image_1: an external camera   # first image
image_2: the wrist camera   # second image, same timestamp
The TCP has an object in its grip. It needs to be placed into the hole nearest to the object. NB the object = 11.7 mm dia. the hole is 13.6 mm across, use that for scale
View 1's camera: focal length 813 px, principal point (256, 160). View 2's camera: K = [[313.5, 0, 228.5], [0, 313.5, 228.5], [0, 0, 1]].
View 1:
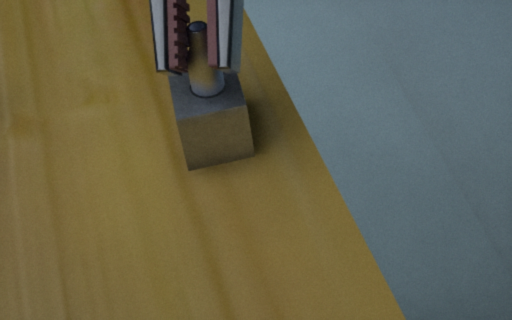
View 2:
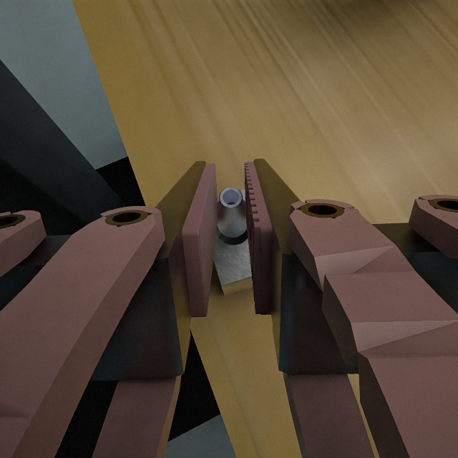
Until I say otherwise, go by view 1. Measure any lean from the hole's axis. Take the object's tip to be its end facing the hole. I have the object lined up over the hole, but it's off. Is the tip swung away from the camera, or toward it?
Toward the camera.
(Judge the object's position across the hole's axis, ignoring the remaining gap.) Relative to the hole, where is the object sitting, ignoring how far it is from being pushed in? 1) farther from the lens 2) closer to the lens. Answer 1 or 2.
2
